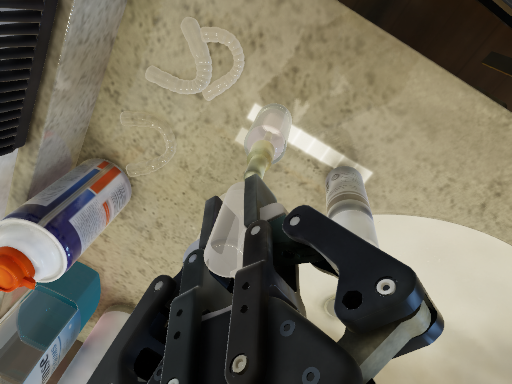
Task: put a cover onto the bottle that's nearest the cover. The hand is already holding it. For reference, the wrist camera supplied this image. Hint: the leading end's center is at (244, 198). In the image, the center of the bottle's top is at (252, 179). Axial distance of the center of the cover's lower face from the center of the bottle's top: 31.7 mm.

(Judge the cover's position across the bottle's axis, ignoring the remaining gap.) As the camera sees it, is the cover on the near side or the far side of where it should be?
the near side
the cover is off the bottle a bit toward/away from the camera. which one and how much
toward, 3 mm
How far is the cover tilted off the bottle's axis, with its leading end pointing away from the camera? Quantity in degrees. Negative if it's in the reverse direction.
+1.1
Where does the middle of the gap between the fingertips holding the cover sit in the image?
(241, 199)
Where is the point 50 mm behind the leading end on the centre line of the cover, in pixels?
(229, 255)
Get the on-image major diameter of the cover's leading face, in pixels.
38 px
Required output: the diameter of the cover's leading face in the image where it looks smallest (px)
34 px
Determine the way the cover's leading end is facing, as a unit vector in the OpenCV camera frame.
[0.10, -0.46, 0.88]
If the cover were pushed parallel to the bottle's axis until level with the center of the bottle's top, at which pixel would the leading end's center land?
(253, 174)
